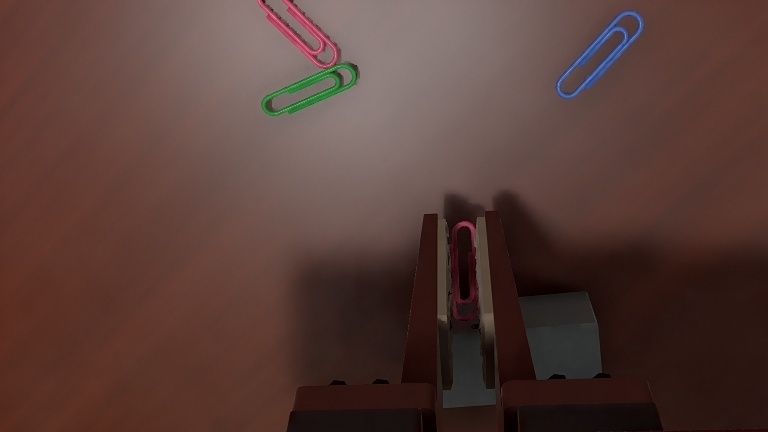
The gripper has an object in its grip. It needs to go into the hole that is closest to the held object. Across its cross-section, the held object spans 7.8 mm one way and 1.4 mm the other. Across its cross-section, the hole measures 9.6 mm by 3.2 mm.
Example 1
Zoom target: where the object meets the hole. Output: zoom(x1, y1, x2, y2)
zoom(400, 210, 540, 350)
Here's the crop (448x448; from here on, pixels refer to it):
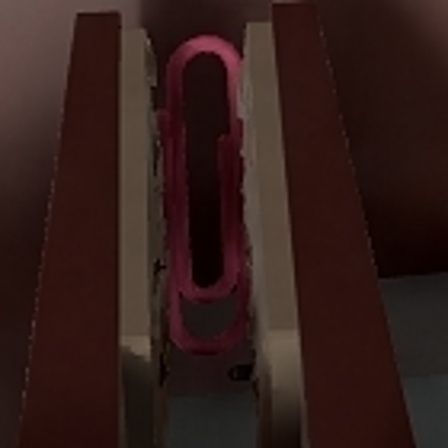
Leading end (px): [211, 355]
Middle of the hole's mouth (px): [289, 368]
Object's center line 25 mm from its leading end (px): [198, 73]
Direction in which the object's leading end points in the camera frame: [0.07, 0.96, 0.29]
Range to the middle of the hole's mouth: 21.9 cm
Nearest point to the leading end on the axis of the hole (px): [288, 356]
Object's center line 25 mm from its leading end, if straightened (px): [175, 73]
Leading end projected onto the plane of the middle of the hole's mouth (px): [212, 367]
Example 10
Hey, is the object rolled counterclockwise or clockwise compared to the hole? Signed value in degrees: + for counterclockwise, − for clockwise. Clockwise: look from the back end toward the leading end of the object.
19
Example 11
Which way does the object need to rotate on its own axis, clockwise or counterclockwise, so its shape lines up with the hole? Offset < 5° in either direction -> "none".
Clockwise
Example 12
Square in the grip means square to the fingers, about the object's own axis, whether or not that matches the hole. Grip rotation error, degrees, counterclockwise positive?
+17°
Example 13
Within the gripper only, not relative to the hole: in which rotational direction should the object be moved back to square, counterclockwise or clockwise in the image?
Clockwise
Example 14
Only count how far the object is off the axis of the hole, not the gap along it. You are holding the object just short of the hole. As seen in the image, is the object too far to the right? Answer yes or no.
No
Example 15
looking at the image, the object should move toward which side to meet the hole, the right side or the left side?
the right side
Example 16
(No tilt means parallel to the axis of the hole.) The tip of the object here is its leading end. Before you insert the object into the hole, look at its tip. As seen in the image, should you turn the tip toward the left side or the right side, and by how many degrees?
The right side, 4 degrees
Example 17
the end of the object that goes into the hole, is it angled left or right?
left
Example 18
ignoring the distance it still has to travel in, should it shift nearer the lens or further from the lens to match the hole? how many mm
nearer the lens, 2.0 mm
